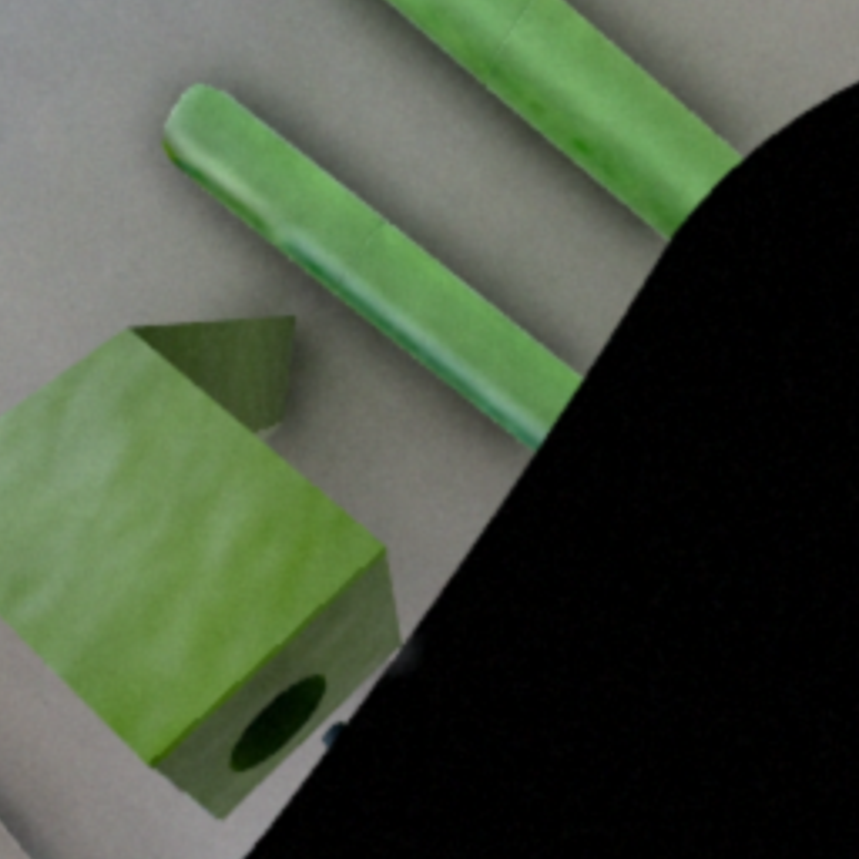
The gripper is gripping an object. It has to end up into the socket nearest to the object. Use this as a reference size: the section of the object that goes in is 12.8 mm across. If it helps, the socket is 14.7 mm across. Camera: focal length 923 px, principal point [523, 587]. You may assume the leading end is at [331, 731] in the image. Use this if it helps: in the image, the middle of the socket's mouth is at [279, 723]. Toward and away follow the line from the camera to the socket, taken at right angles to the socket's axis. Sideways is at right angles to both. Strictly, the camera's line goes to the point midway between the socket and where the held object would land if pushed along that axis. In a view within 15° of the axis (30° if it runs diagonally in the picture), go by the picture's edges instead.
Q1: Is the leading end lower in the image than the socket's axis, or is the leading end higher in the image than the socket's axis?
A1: Higher
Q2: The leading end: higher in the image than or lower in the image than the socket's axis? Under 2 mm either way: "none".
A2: Higher
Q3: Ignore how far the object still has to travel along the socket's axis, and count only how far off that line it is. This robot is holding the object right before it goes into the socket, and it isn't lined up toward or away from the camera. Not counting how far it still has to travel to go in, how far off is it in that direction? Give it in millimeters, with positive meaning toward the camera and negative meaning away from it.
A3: -7.5 mm
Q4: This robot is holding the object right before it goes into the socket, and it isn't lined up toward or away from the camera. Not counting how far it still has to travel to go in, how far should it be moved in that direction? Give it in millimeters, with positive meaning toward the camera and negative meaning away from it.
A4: +7.5 mm
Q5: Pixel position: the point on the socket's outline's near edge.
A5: [262, 708]
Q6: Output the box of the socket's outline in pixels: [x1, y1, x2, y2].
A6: [229, 674, 327, 771]
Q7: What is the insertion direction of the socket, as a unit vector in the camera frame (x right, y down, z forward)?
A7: [-0.75, -0.62, 0.23]
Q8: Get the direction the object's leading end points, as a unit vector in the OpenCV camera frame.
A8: [-0.76, -0.61, 0.23]
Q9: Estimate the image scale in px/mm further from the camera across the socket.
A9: 2.8
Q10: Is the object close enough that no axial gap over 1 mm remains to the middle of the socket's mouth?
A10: No
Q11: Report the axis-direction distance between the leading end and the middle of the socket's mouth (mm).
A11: 3.0
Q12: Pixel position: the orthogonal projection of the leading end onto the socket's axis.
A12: [297, 740]
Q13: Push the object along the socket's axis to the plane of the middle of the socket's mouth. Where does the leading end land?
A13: [314, 715]
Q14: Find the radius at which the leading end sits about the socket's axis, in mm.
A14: 8.3
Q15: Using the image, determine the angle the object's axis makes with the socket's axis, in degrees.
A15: 1
